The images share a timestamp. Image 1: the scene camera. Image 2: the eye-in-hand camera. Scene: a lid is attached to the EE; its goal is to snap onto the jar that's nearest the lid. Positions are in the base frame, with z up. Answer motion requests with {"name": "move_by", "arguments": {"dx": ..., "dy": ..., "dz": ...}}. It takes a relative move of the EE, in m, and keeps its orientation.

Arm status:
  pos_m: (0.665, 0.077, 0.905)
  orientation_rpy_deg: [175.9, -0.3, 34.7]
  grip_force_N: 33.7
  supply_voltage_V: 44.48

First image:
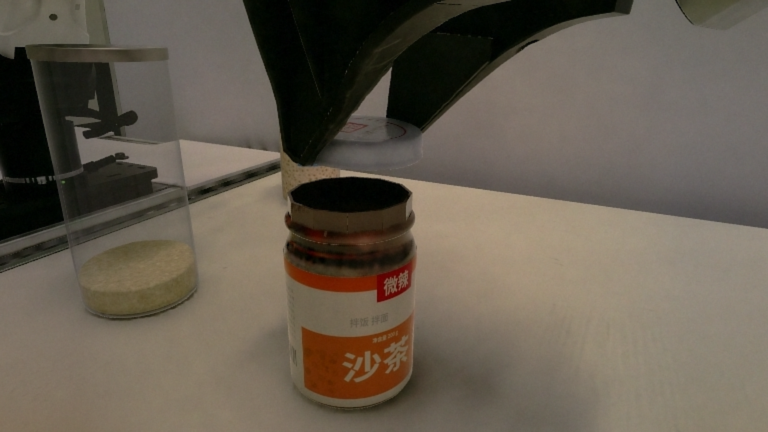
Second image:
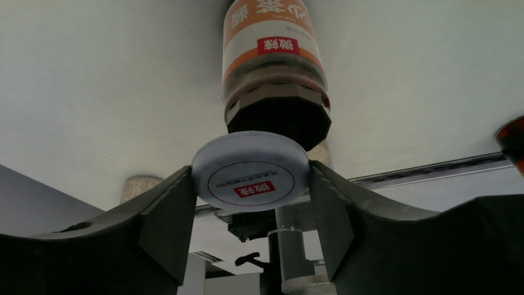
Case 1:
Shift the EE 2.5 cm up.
{"name": "move_by", "arguments": {"dx": 0.000, "dy": 0.000, "dz": 0.025}}
